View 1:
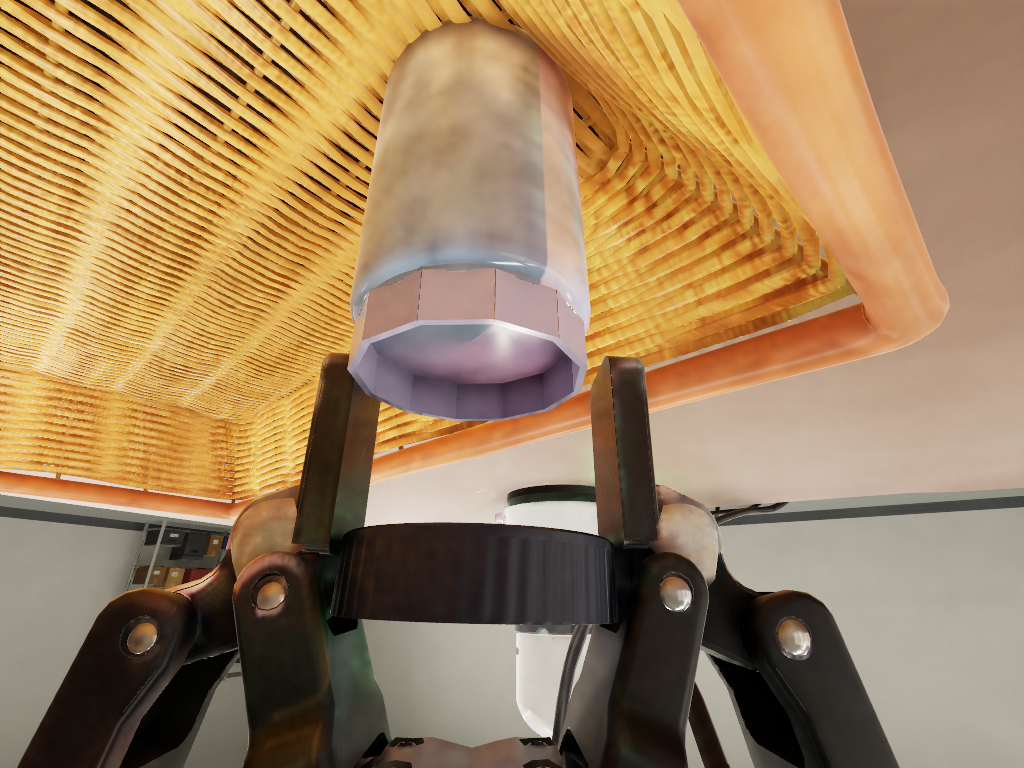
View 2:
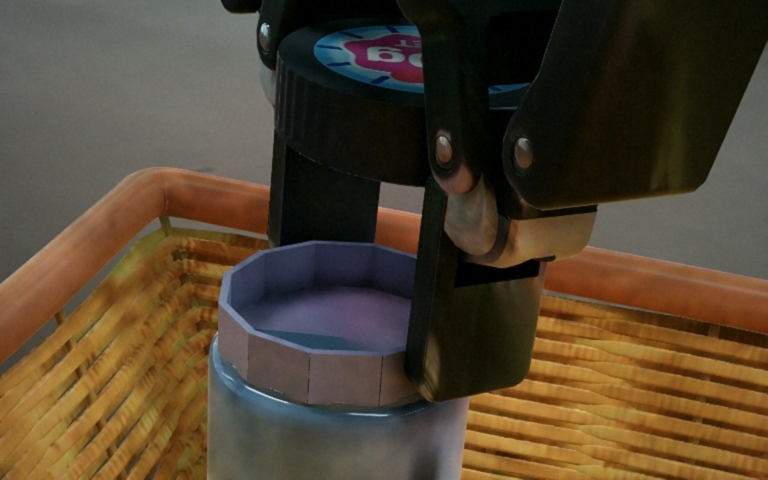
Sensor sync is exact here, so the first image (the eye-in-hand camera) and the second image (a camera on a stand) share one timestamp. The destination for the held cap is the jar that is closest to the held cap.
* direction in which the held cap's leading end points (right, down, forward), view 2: [-0.09, 0.90, 0.43]
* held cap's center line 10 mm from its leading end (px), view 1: (477, 596)
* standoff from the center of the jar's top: 28.2 mm
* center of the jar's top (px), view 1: (470, 381)
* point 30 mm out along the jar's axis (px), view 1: (463, 543)
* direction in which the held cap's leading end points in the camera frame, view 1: [0.02, -0.91, 0.42]
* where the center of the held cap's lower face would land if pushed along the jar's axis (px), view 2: (407, 274)
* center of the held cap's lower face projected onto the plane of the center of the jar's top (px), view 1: (484, 409)
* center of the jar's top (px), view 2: (345, 292)
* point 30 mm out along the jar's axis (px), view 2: (355, 134)
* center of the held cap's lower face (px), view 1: (480, 541)
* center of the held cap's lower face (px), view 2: (420, 131)

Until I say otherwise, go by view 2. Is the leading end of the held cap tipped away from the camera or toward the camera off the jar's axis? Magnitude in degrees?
away, 1.1°

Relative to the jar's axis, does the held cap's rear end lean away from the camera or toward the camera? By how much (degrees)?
toward, 1.1°

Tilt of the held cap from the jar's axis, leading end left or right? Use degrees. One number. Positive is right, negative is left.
-0.7

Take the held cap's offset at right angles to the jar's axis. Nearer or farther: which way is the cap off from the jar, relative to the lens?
Farther
